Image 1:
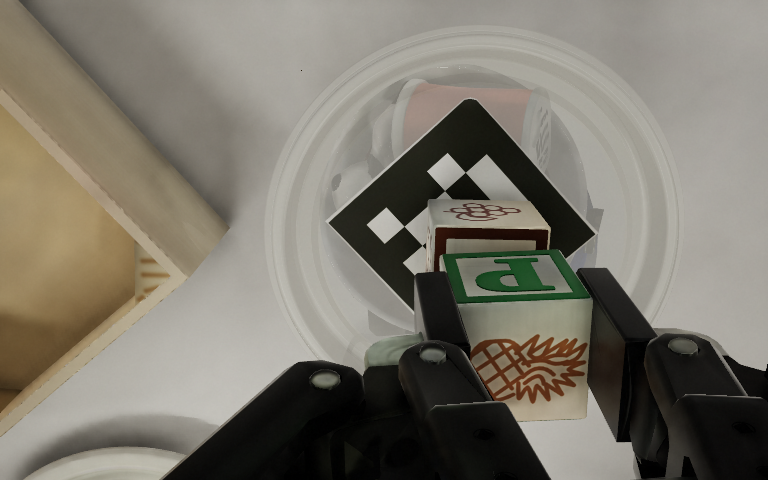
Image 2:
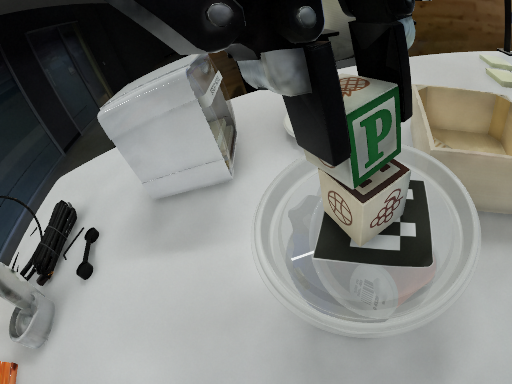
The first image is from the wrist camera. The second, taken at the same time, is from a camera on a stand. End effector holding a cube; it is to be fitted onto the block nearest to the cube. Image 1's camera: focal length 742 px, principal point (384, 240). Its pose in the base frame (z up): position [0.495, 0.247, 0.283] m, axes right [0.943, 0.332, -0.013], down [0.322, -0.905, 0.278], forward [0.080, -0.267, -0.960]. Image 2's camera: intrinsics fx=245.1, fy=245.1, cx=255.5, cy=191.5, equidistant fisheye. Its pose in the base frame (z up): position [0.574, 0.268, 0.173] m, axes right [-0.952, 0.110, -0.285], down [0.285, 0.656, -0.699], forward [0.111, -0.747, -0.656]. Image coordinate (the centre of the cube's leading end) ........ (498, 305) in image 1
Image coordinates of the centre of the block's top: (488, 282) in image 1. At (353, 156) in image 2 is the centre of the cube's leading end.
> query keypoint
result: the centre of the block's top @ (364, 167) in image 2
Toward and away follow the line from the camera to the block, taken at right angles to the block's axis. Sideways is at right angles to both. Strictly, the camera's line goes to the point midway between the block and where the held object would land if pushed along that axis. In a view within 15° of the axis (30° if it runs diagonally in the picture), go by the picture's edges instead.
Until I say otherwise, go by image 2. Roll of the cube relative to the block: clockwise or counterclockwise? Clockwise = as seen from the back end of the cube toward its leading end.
counterclockwise
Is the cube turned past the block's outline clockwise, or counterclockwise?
counterclockwise
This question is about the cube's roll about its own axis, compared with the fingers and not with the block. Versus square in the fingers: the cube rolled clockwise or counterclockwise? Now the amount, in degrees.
counterclockwise, 1°
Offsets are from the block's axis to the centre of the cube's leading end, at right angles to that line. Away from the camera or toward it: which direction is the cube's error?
Away from the camera.
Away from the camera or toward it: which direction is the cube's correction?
Toward the camera.
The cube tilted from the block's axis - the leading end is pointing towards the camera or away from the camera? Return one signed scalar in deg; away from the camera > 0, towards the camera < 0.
-1
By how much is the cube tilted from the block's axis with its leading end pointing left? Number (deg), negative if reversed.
-4
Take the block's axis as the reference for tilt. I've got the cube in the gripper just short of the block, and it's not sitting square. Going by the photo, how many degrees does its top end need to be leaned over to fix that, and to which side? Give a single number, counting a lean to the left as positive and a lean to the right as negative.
-4°
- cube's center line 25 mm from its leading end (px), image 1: (517, 354)
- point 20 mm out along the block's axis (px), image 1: (499, 311)
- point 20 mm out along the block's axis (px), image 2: (363, 126)
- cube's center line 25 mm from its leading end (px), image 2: (344, 100)
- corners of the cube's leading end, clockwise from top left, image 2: (305, 160), (352, 130), (402, 152), (353, 191)
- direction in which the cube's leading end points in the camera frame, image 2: [0.34, 0.71, 0.61]
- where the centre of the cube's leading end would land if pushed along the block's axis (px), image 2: (353, 164)
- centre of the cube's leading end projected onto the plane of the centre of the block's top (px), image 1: (496, 298)
